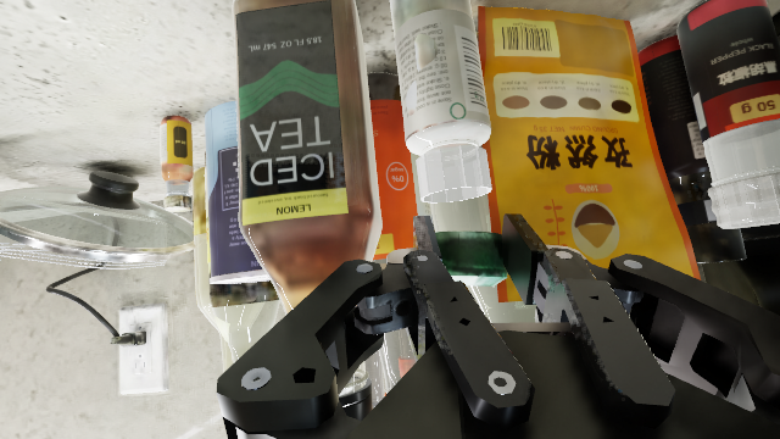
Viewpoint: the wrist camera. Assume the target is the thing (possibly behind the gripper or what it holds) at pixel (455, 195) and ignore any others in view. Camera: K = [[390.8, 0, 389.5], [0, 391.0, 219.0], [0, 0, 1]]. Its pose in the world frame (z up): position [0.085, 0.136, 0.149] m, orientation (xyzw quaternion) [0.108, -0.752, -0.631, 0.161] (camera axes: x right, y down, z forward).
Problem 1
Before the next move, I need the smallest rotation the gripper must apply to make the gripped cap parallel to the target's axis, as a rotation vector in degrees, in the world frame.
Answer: [2, -6, 0]

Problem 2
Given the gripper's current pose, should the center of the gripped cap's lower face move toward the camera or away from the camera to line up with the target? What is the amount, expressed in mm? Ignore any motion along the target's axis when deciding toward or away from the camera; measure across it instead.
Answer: Hard to tell from this view: somewhere between 9.0 mm toward and 4.0 mm away. A closer look or another angle would help.

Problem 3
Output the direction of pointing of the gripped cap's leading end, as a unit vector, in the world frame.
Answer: [-0.11, -0.04, -0.99]

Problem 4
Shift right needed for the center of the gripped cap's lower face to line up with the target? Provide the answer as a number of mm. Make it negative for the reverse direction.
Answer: -0.2

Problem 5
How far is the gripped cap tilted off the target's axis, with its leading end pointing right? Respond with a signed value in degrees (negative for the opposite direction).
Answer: 7

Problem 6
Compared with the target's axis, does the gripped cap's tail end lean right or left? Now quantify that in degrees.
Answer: left, 7°
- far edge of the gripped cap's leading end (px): [461, 240]
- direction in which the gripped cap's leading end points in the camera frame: [0.01, -0.99, 0.15]
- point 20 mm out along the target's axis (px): [461, 237]

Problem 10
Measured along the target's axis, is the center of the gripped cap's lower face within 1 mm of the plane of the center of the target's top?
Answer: no
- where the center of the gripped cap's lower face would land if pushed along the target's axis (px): [456, 195]
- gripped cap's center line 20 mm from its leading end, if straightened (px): [467, 278]
